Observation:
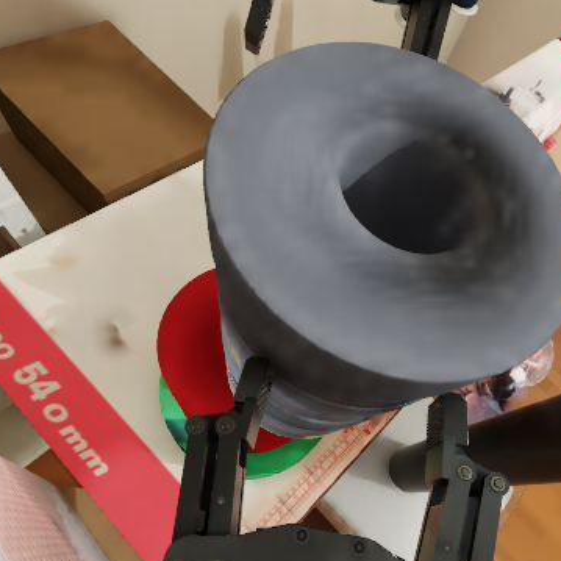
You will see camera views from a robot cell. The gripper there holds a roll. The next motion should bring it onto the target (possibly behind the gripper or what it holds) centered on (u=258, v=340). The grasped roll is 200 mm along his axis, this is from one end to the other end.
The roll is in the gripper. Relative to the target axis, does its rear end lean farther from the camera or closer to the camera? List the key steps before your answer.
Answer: If it were straight, the roll would be seen about 24° from end-on
It's seen about 19° from end-on
Its rear end leans 24 - 19 = 5° closer to the camera, so its leading end points farther from the camera
Answer: Closer
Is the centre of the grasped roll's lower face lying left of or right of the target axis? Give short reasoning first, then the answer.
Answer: Leading end at (301, 365), target at (258, 340)
Gap along the axis ≈ 18.5 mm
Pushed straight on, it lands at (297, 373)
Its miss has a component of 47.3 px right
Scale that way ≈ 1.12 px/mm
Offset = 47.3 / 1.12 = 42.2 mm
Answer: Right
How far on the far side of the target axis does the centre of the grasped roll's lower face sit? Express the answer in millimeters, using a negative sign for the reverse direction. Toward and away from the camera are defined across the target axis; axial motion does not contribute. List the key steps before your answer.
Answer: Leading end at (301, 365), target at (258, 340)
Gap along the axis ≈ 18.5 mm
Pushed straight on, it lands at (297, 373)
Its miss has a component of 18.9 px closer to the camera
Scale that way ≈ 1.02 px/mm
Offset = 18.9 / 1.02 = 18.5 mm
Answer: -18.5
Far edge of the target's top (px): (283, 267)
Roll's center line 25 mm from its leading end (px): (306, 356)
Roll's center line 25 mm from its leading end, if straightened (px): (307, 354)
